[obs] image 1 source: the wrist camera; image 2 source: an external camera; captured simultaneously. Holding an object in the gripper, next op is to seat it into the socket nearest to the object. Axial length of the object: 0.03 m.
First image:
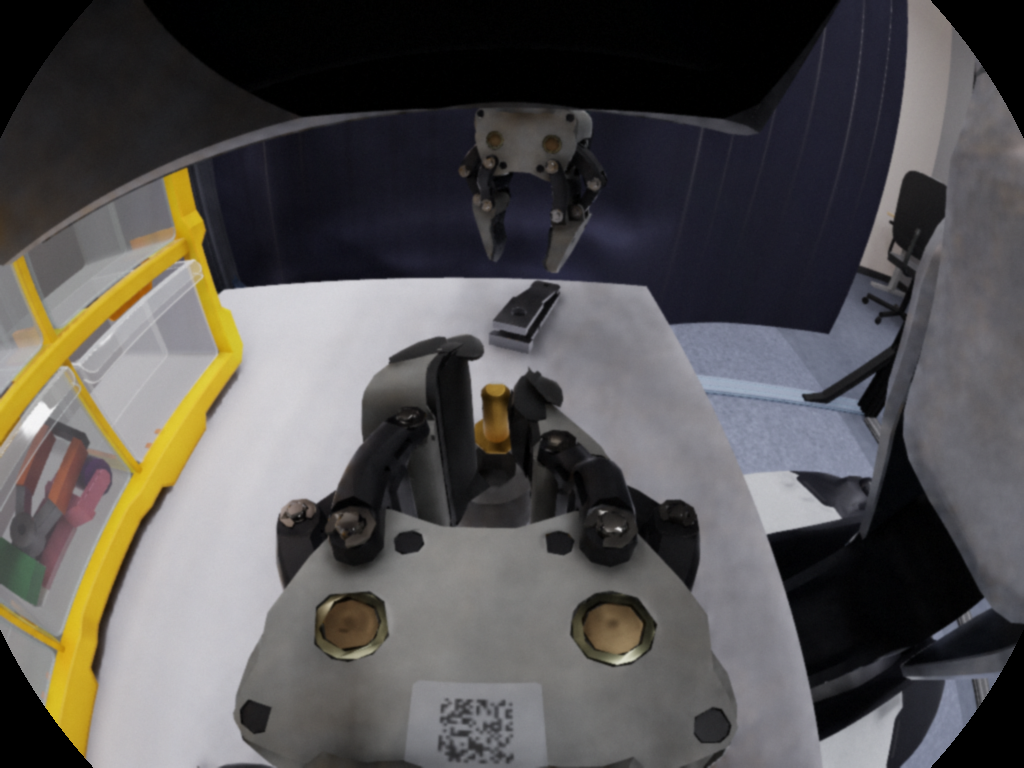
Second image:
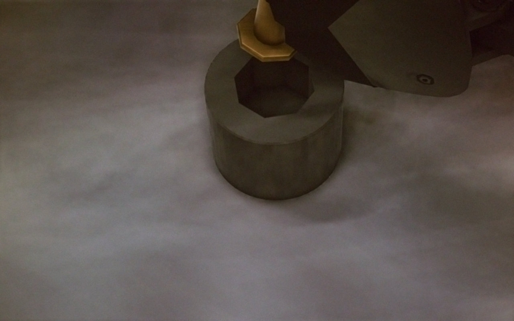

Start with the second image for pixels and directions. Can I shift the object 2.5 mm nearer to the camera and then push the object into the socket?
Not yet. Swing the object's top 10° to the left, pivoting on its lower end. Then make that move, and push it straight in.
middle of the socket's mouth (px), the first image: (490, 465)
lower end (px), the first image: (496, 435)
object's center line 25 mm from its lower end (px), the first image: (495, 396)
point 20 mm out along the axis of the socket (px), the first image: (490, 434)
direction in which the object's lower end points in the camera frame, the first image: [-0.02, 0.64, 0.77]
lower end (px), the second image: (269, 36)
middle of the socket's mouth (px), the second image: (274, 84)
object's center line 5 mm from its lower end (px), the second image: (272, 25)
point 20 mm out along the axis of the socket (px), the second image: (272, 43)
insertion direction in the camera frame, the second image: [0.04, 0.52, 0.86]
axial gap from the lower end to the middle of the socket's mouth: 19.6 mm
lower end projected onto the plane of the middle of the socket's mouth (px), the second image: (271, 77)
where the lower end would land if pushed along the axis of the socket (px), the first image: (496, 464)
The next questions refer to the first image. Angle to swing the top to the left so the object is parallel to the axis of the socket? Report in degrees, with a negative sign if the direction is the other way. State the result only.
-1
